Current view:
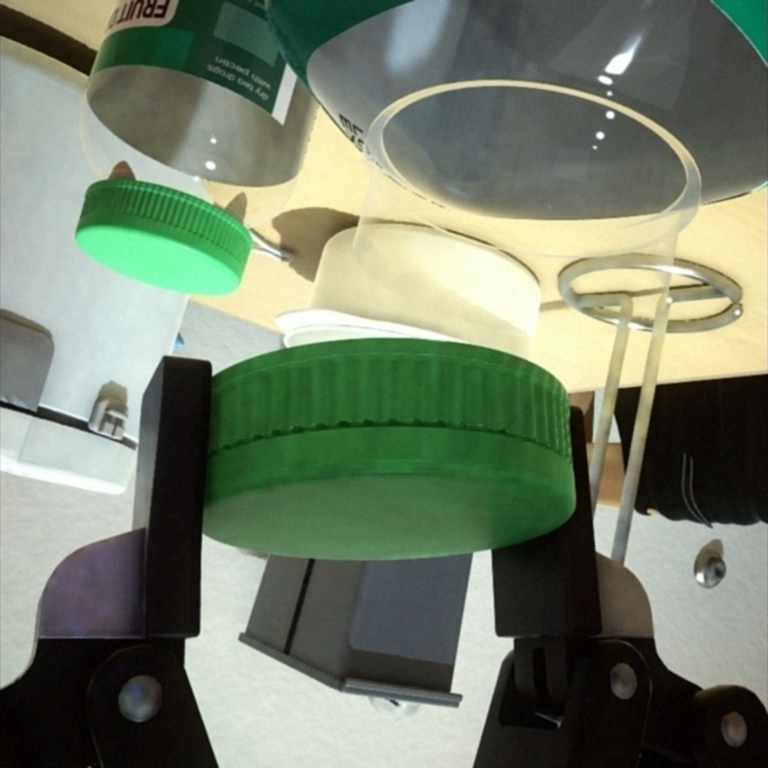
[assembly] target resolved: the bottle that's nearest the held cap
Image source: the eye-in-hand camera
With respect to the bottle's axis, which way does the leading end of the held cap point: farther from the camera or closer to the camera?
farther
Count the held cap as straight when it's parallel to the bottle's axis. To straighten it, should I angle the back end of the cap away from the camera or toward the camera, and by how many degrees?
Away from the camera, 10.3 degrees
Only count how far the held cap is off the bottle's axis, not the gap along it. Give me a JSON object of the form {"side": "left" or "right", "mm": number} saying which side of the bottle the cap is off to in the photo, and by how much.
{"side": "left", "mm": 15.0}
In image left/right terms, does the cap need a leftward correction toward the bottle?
No
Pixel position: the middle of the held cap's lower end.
(379, 417)
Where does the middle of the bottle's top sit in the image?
(523, 191)
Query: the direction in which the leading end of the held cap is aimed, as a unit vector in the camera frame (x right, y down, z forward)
[-0.02, -0.92, 0.38]
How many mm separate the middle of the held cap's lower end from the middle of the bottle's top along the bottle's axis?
43.2 mm
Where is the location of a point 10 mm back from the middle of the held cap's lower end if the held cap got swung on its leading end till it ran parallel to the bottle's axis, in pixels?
(365, 478)
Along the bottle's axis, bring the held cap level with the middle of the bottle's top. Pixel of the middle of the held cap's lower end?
(437, 173)
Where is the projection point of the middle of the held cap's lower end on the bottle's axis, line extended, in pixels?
(472, 438)
